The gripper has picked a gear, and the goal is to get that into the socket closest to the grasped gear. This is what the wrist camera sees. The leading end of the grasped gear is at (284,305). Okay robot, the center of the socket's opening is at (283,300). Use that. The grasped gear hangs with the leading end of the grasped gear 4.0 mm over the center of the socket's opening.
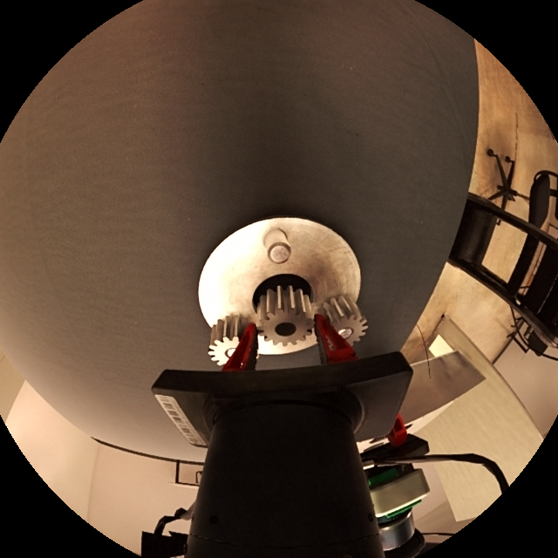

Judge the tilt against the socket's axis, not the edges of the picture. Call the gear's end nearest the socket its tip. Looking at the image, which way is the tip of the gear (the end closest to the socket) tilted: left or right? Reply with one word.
right
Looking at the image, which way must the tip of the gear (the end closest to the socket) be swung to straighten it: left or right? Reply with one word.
left
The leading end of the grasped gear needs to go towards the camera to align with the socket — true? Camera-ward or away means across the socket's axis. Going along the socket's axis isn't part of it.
yes
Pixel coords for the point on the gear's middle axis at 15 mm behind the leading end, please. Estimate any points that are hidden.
(284,319)
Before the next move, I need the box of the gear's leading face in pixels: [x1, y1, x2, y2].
[257, 285, 310, 323]
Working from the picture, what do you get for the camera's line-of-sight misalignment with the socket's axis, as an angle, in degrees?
38
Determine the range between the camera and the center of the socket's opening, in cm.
17.6 cm
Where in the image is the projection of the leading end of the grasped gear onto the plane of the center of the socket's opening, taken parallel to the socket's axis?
(283,302)
